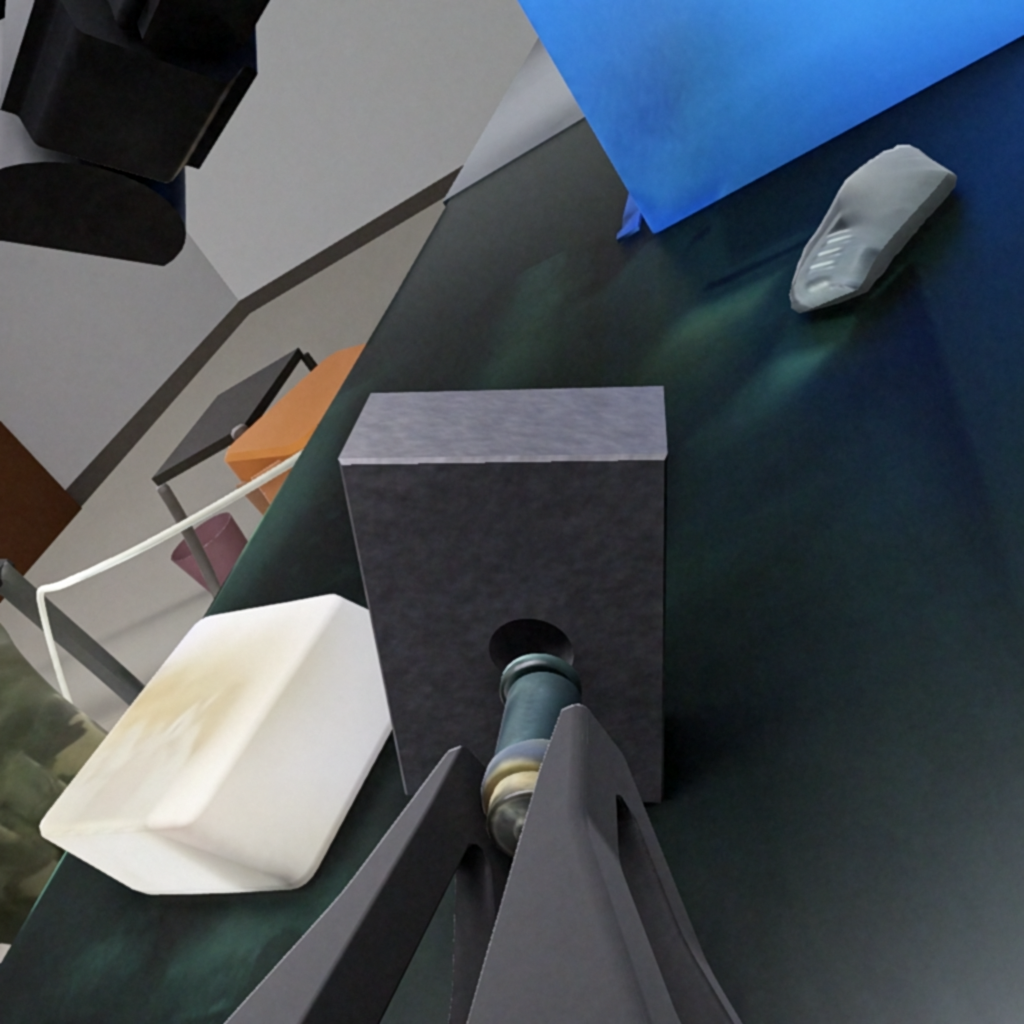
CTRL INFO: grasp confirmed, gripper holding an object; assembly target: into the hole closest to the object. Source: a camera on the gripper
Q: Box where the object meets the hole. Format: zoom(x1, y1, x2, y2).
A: zoom(320, 500, 710, 890)
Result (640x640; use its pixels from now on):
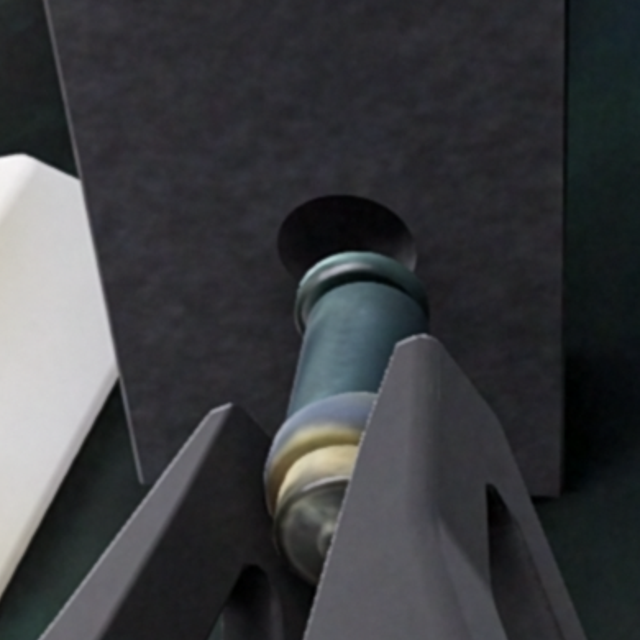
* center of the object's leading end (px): [363, 303]
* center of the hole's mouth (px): [346, 249]
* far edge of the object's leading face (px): [357, 355]
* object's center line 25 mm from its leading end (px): [344, 472]
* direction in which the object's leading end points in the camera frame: [0.10, -0.48, 0.87]
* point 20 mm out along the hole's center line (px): [330, 375]
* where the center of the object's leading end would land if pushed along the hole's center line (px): [372, 224]
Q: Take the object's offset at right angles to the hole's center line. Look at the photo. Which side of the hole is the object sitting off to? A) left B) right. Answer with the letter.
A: B
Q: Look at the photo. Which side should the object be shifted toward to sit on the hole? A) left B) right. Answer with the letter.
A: A
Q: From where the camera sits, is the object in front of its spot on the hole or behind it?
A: in front
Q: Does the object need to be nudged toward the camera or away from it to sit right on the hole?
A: Away from it
